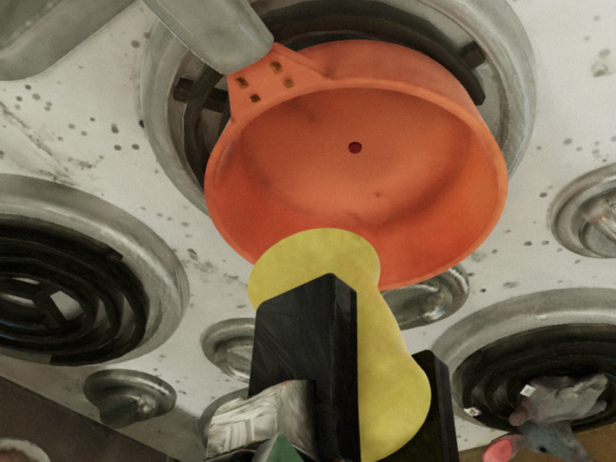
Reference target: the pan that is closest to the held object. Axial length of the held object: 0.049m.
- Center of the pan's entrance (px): (354,202)
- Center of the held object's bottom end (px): (314,280)
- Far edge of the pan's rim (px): (351,285)
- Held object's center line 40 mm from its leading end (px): (355,410)
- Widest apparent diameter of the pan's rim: 282 px
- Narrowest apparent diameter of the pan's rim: 196 px
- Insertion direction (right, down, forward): [0.03, -0.73, 0.68]
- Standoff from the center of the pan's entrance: 33.8 mm

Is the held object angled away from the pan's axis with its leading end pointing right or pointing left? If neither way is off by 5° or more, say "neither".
Left

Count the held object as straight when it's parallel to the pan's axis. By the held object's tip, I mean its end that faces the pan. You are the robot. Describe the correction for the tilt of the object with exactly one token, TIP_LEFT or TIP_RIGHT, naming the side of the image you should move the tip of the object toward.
TIP_RIGHT

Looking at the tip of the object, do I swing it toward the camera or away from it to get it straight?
Toward

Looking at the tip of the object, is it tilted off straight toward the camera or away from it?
Away

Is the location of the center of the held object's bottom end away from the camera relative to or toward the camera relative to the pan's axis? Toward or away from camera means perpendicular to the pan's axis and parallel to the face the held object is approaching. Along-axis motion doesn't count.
Toward

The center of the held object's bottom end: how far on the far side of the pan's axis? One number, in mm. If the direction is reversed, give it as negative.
-6.8
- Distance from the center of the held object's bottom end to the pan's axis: 12.7 mm
